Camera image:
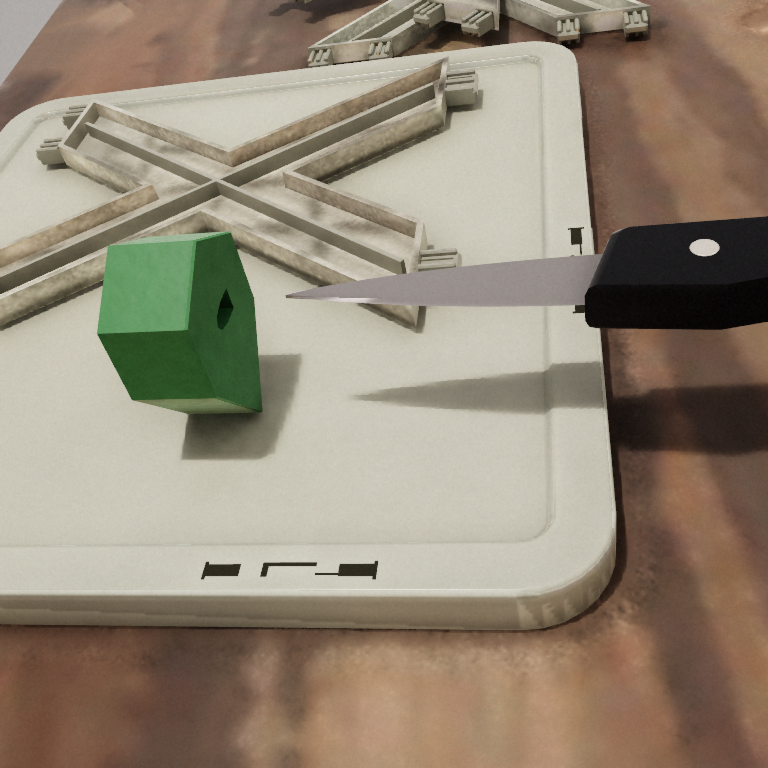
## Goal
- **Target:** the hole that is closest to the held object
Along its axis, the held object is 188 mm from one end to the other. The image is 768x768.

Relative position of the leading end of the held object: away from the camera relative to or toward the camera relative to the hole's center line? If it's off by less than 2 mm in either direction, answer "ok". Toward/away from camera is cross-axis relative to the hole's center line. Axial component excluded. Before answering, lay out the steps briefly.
Leading end at (285, 296), hole at (224, 312)
Gap along the axis ≈ 15.4 mm
Pushed straight in, it lands at (222, 299)
Its miss has a component of 0.6 px toward the camera
Scale that way ≈ 1.71 px/mm
Offset = 0.6 / 1.71 = 0.4 mm
Answer: ok
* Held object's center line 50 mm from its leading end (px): (506, 285)
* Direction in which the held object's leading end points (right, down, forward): [-0.97, 0.02, 0.23]
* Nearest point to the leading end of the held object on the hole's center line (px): (287, 309)
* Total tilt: 0°
